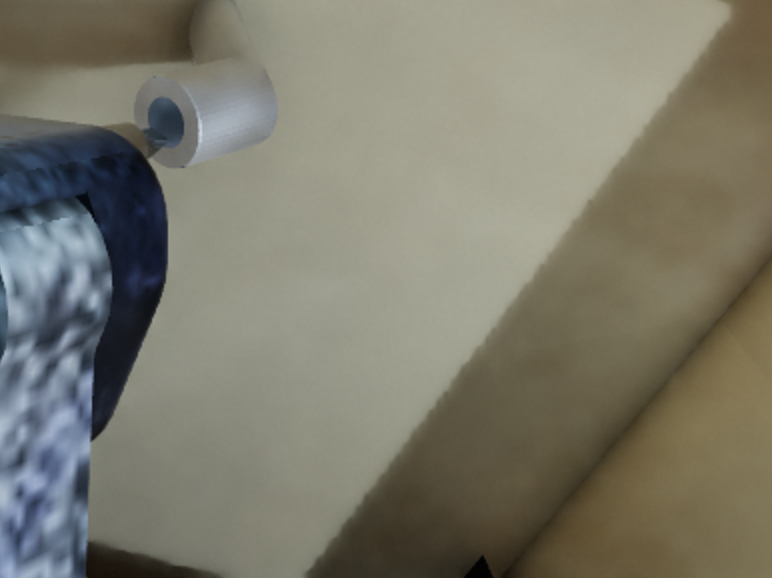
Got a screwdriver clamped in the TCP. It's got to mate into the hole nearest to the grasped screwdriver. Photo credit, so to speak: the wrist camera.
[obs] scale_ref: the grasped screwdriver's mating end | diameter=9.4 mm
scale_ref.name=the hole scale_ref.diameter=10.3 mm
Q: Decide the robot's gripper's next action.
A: Tilt the screwdriver's back end 4° toward the bottom of the picture and 9° to the far side, pivoting on its leading end. Move the screwdriver 3.4 mm toward the top of the picture and 1.3 mm to the far side. Then push it straight in.

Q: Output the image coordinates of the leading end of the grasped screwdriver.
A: (166, 140)

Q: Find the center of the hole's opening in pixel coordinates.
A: (165, 122)

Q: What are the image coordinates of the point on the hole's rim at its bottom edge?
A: (173, 147)

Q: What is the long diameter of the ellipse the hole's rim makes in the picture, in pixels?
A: 53 px

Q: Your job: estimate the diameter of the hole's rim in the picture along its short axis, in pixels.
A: 35 px

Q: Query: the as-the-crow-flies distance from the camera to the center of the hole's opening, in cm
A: 26.4 cm

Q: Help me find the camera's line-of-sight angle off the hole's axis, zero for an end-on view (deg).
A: 48°

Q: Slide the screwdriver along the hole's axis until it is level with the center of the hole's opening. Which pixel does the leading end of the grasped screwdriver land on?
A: (174, 138)
